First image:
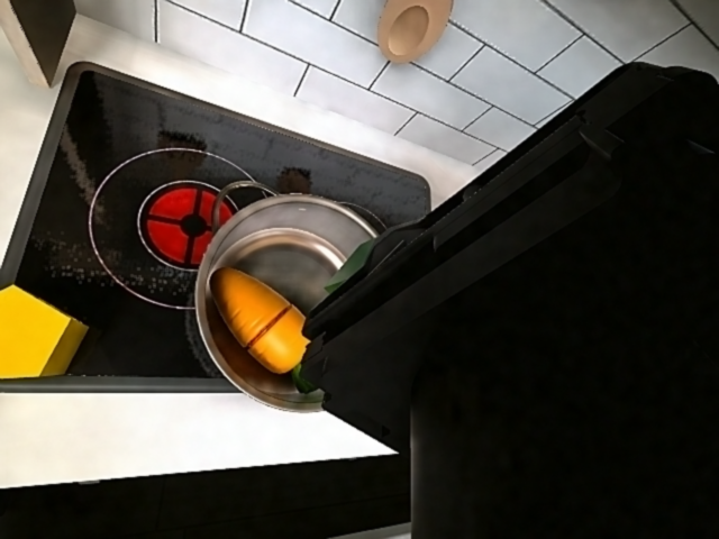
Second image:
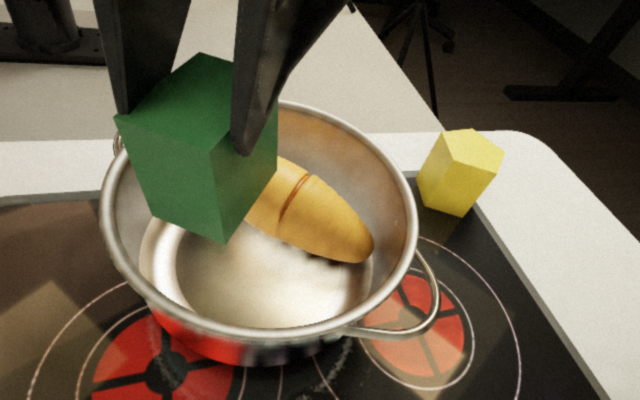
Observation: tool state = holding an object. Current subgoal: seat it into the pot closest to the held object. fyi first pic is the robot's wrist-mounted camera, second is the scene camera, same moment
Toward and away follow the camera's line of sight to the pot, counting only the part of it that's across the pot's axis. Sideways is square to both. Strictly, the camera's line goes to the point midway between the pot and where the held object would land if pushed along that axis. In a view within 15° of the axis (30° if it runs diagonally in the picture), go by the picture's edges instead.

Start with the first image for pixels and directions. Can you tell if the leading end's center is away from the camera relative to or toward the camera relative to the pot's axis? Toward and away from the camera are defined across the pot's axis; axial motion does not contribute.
away

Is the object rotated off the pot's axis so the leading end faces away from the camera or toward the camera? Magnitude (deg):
toward, 4°

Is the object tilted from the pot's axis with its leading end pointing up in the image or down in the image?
up

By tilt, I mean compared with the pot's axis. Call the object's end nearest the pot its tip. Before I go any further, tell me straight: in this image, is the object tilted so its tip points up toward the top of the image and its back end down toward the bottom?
Yes
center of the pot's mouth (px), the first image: (315, 295)
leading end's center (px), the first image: (358, 281)
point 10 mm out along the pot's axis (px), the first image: (322, 292)
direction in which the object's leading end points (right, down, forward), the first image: [-0.55, 0.20, 0.81]
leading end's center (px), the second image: (219, 191)
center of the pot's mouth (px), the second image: (272, 186)
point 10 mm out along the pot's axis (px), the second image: (275, 168)
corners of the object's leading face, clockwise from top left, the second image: (214, 147), (277, 170), (225, 245), (152, 215)
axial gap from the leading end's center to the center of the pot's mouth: 9.3 mm
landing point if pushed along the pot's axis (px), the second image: (219, 208)
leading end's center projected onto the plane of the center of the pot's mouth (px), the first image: (350, 285)
